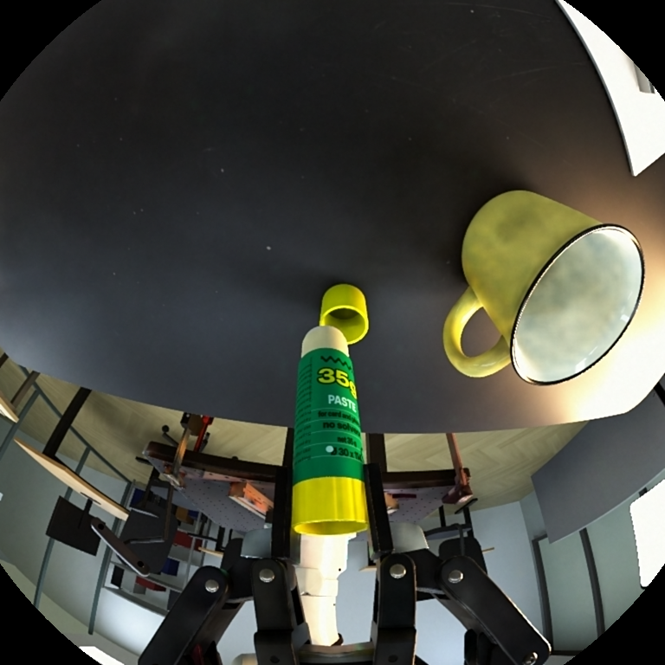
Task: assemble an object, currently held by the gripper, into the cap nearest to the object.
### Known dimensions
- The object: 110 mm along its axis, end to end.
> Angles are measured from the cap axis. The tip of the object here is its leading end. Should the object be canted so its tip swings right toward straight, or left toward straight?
Right

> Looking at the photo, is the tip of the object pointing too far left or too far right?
It's pointing too far left.

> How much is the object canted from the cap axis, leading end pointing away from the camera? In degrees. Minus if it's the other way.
1.1

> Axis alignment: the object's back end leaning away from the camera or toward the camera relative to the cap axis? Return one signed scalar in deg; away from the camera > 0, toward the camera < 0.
-1.1

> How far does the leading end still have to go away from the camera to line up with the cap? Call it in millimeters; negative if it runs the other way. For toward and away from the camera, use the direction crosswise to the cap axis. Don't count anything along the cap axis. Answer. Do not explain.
-5.5
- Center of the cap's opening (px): (343, 326)
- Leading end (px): (324, 341)
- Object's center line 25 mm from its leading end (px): (325, 369)
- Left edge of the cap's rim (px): (321, 325)
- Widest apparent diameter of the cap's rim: 44 px
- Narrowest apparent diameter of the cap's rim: 35 px
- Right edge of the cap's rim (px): (365, 326)
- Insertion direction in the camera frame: [0.03, -0.62, 0.78]
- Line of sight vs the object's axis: 39.2°
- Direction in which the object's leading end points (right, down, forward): [-0.04, -0.61, 0.79]
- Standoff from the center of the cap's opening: 8.8 mm
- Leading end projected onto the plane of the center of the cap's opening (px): (325, 332)
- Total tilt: 4.1°
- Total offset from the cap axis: 13.0 mm
